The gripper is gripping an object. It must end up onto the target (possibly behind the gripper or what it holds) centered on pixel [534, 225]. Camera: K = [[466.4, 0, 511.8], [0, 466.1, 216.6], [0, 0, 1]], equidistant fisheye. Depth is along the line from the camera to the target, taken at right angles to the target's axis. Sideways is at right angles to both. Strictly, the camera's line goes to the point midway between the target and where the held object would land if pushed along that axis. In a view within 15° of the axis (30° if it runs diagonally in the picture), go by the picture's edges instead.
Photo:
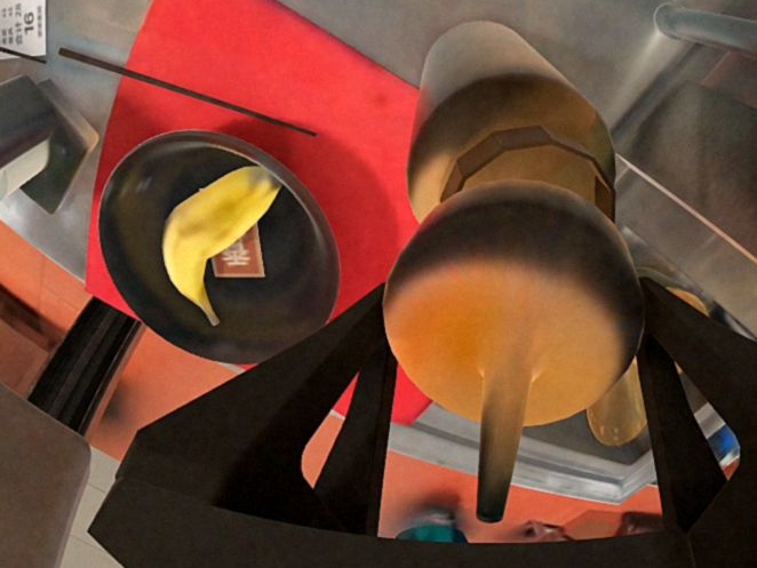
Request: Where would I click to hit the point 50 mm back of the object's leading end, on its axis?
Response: (518, 436)
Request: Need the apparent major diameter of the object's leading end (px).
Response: 234 px
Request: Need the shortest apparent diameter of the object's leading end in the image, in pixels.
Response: 206 px
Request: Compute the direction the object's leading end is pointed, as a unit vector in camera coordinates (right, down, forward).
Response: [0.01, -0.33, 0.94]
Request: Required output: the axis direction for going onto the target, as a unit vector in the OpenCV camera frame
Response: [-0.21, -0.46, 0.86]
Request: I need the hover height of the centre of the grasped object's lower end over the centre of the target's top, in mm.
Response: 28 mm
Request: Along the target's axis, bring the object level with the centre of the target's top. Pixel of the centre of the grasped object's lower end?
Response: (498, 240)
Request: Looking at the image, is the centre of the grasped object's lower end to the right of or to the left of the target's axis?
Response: left
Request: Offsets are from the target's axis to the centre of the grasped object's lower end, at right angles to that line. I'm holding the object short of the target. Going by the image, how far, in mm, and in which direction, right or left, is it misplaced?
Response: 12 mm, left
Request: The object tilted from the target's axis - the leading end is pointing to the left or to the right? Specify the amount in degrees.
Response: right, 8 degrees
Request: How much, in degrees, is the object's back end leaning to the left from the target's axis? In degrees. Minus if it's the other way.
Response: 8
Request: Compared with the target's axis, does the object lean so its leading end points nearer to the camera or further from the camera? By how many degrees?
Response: further, 13 degrees
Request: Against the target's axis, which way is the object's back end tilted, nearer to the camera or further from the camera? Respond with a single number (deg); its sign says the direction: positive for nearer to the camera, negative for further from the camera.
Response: 13
